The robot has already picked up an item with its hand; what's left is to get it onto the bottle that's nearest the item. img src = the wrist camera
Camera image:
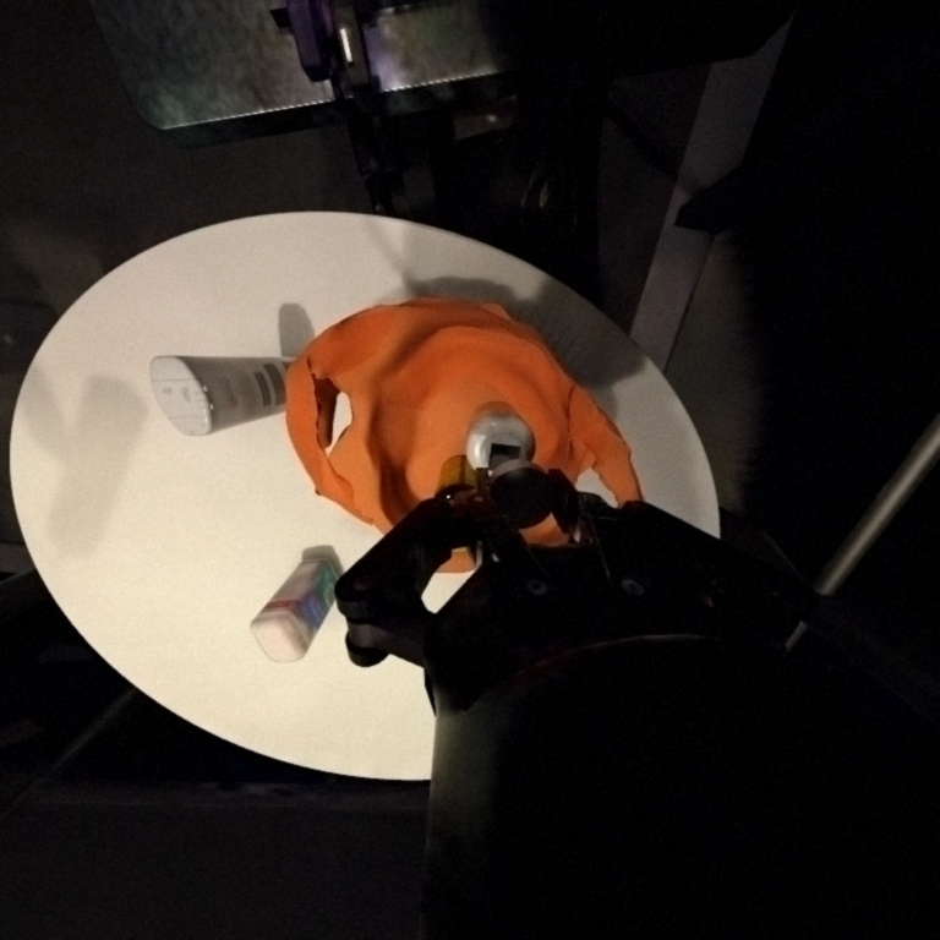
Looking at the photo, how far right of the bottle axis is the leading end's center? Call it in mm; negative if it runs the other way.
2.2

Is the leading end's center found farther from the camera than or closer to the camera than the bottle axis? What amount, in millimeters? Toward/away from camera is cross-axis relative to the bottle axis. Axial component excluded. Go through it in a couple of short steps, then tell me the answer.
Leading end at (516, 487), bottle at (503, 458)
Gap along the axis ≈ 33.3 mm
Pushed straight on, it lands at (509, 467)
Its miss has a component of 10.0 px farther from the camera
Scale that way ≈ 1.28 px/mm
Offset = 10.0 / 1.28 = 7.8 mm
=> Farther, 7.8 mm
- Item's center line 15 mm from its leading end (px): (521, 498)
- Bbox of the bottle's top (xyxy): [481, 437, 526, 479]
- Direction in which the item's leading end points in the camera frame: [-0.01, -0.38, 0.93]
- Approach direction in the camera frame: [0.01, -0.38, 0.93]
